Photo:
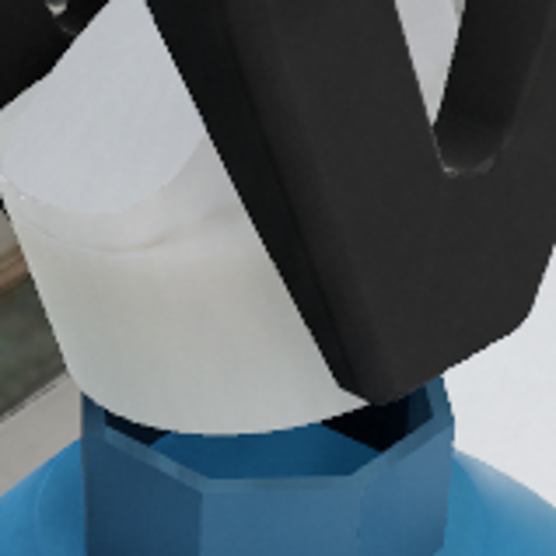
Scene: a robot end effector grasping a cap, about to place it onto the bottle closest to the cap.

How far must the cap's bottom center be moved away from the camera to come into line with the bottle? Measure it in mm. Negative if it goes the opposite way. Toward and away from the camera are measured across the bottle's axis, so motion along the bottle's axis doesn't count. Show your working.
Bottom at [284, 286], bottle at [264, 382]
Gap along the axis ≈ 4.9 mm
Pushed straight on, it lands at [281, 346]
Its miss has a component of 36.5 px further from the camera
Scale that way ≈ 7.92 px/mm
Offset = 36.5 / 7.92 = 4.6 mm
=> -4.6
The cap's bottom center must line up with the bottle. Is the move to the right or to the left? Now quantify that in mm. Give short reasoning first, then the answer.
Bottom at [284, 286], bottle at [264, 382]
Gap along the axis ≈ 4.9 mm
Pushed straight on, it lands at [281, 346]
Its miss has a component of 15.8 px to the right
Scale that way ≈ 14.49 px/mm
Offset = 15.8 / 14.49 = 1.1 mm
=> Left, 1.1 mm
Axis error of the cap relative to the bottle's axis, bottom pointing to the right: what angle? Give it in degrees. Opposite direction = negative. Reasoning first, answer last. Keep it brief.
Bottom at [284, 286]
10 mm back along its center line: [249, 166]
If it were straight, that would be at [289, 157]
The difference has a component of 40.1 px to the left
At about 15.11 px/mm, that's 40.1 / 15.11 = 2.7 mm
Its rear end leans asin(2.7 / 10) = 16° that way, so its bottom points to the right
=> 16
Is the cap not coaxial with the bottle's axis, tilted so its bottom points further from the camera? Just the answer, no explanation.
Yes
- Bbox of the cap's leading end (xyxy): [62, 154, 512, 435]
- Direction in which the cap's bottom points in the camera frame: [0.23, 0.77, 0.60]
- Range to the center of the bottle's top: 15.9 cm
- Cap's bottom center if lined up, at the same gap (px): [266, 321]
